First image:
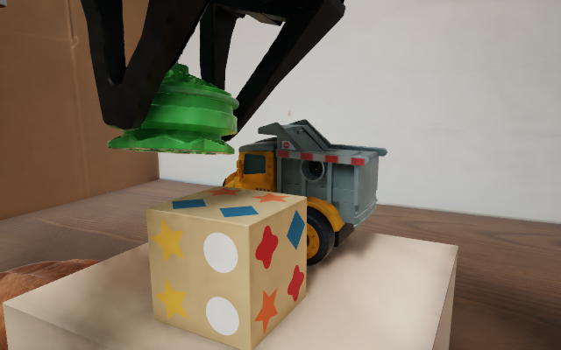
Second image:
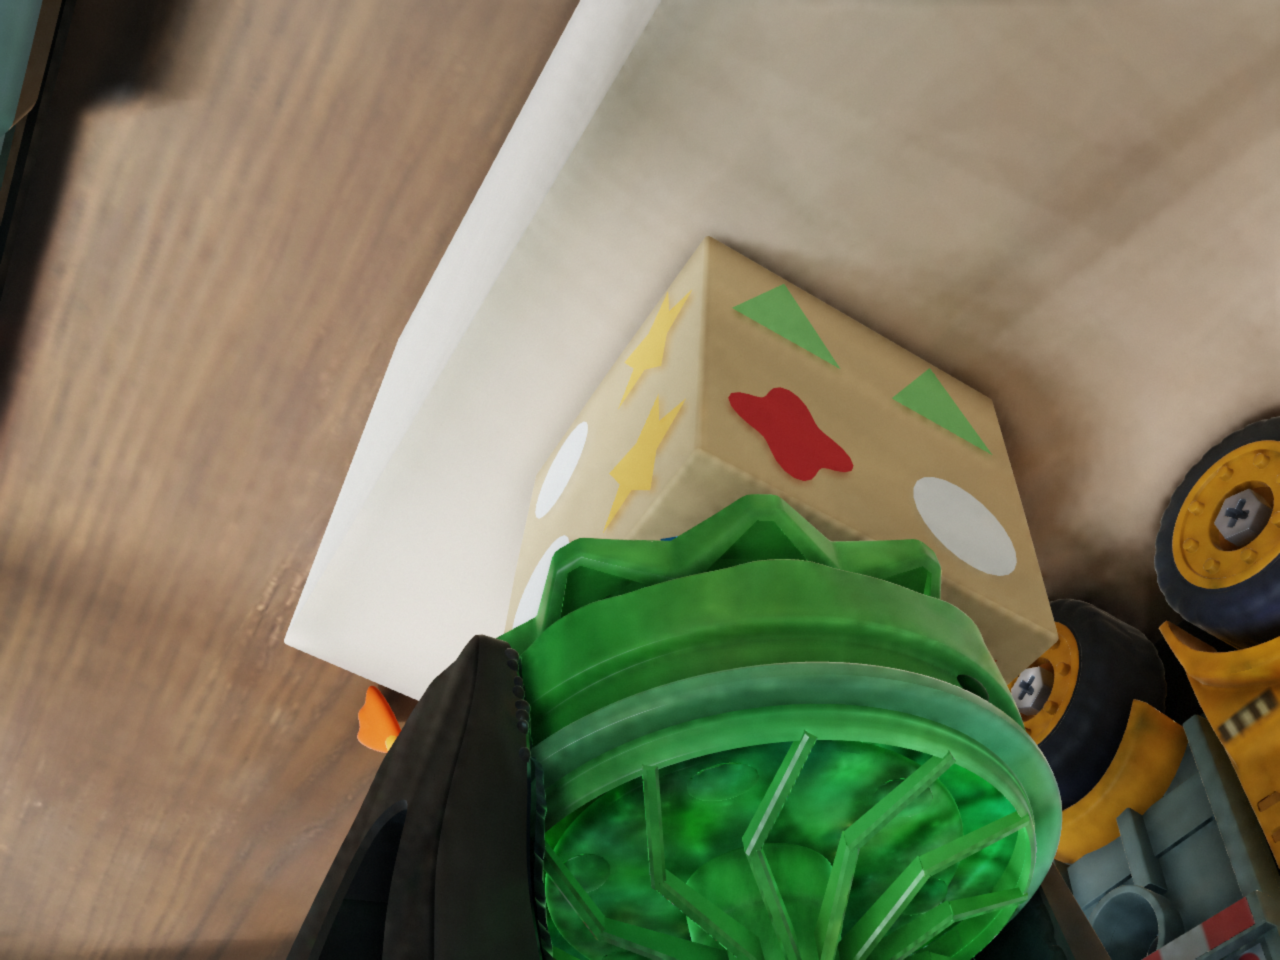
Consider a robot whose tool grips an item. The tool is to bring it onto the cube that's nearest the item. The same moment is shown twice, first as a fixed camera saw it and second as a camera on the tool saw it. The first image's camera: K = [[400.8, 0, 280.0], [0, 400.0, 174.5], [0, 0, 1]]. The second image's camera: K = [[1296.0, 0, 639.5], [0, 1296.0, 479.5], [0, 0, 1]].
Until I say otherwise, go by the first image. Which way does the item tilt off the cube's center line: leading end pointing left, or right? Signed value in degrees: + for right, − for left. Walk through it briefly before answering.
Leading end at (173, 151)
30 mm back along its center line: (175, 77)
If it were straight, that would be at (169, 75)
The difference has a component of 5.5 px right
At about 2.62 px/mm, that's 5.5 / 2.62 = 2.1 mm
Its tail end leans asin(2.1 / 30) = 4° that way, so its leading end points left
Answer: -4
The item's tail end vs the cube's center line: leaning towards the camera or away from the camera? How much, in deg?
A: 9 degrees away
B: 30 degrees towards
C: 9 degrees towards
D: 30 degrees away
A
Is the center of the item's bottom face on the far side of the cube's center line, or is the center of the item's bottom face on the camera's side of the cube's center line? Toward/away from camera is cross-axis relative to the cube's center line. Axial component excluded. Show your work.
The first image: leading end at (173, 151), cube at (230, 200)
The second image: leading end at (718, 688), cube at (761, 683)
Let g be the gap along the axis, d the offset away from the first image's camera, and s the offset to the right in the first image
s ≈ -22.7 mm
In the first image it looks 20.2 mm out along the axis: 0.97 g + 0.25 d + 0.02 s = 20.2
In the second image it looks -4.1 mm across the axis (right is positive): 1.0 d + 0.08 s = -4.1
Solving: g = 21.9 mm, d = -2.3 mm
Answer: Camera's side
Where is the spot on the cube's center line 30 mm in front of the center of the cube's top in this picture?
(229, 130)
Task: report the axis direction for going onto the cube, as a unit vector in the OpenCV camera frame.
[0.00, 0.98, 0.19]
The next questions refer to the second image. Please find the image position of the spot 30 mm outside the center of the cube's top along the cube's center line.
(764, 903)
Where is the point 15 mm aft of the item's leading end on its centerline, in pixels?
(745, 820)
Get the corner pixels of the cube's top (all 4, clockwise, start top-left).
(695, 450), (1066, 644), (811, 862), (482, 719)
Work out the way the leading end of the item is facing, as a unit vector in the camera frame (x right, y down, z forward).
[-0.11, -0.64, 0.76]
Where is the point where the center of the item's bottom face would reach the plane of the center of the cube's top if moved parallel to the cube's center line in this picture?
(721, 539)
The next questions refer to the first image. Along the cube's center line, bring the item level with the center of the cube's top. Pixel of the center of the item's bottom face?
(175, 204)
